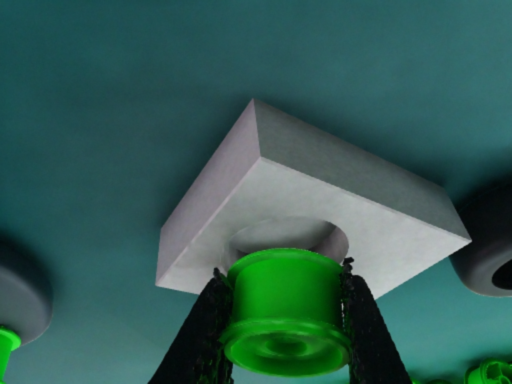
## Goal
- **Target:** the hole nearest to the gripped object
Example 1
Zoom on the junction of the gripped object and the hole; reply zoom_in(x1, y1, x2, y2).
zoom_in(150, 124, 410, 384)
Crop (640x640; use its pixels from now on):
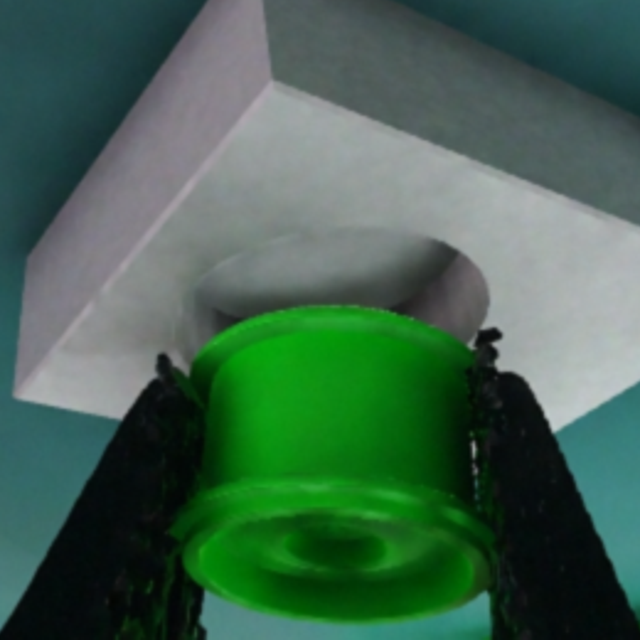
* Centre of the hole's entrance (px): [331, 324]
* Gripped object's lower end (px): [338, 381]
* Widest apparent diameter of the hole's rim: 318 px
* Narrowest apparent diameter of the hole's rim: 171 px
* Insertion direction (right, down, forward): [-0.08, -0.75, 0.66]
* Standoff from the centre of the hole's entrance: 7.8 mm
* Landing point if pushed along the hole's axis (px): [330, 323]
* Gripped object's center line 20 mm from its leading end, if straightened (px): [364, 556]
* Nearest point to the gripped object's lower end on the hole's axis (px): [339, 382]
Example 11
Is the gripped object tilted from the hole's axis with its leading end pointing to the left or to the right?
Right
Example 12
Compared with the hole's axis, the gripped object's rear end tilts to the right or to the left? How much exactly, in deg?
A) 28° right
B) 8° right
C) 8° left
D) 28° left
C
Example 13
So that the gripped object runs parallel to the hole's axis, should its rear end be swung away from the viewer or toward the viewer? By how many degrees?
Away, 2°
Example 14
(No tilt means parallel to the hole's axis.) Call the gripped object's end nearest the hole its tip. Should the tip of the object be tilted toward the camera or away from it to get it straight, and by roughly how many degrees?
Toward the camera, 2°
